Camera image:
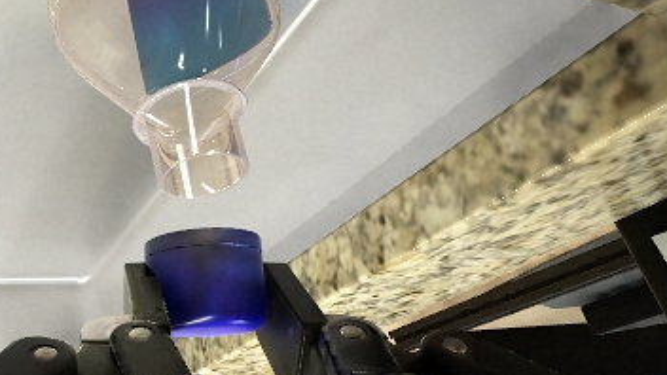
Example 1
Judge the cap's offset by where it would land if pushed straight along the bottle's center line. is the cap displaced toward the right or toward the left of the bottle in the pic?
toward the left
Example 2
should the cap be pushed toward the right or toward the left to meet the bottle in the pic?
toward the right
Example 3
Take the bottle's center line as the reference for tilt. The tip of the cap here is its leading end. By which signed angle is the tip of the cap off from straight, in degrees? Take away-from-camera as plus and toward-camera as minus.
-8°
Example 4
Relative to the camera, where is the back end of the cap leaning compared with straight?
Away from the camera
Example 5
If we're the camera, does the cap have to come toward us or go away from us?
toward us
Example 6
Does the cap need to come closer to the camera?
Yes.
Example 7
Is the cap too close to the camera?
No.
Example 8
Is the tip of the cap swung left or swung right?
It's swung right.
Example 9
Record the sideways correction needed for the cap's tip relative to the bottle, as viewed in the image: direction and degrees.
Left, 8°
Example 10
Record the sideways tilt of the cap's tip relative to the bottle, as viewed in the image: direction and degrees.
Right, 8°
